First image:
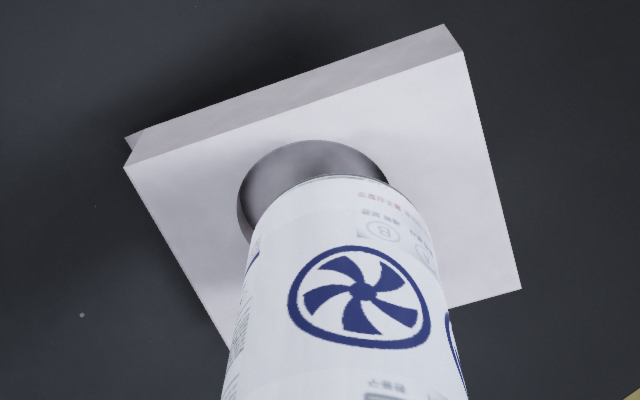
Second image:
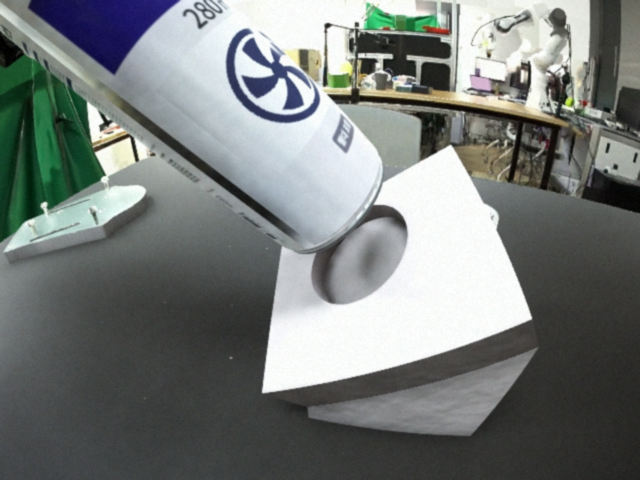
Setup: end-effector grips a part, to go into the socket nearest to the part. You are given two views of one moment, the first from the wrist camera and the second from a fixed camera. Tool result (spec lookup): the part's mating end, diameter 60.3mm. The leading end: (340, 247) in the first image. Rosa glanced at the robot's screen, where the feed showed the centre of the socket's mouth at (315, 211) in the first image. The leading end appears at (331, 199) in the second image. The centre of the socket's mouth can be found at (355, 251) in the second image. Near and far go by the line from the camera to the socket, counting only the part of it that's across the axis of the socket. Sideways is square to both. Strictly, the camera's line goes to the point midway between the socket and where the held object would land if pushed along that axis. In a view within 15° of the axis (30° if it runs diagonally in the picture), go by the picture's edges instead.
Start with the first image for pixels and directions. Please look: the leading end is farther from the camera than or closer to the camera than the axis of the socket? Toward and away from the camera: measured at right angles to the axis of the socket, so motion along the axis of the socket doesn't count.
Closer
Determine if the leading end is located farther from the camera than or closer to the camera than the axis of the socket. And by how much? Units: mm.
6 mm closer
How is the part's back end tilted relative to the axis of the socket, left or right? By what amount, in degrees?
2 degrees left
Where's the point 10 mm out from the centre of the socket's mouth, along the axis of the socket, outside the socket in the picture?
(315, 225)
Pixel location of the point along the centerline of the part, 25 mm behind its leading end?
(341, 295)
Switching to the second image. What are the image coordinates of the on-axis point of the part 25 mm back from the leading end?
(292, 164)
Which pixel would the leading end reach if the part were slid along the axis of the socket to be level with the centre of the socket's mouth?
(371, 239)
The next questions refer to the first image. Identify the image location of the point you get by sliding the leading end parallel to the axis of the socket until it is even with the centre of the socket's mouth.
(337, 197)
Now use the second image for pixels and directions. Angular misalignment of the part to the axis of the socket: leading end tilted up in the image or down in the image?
Up
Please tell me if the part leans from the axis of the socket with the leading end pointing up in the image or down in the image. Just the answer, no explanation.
Up
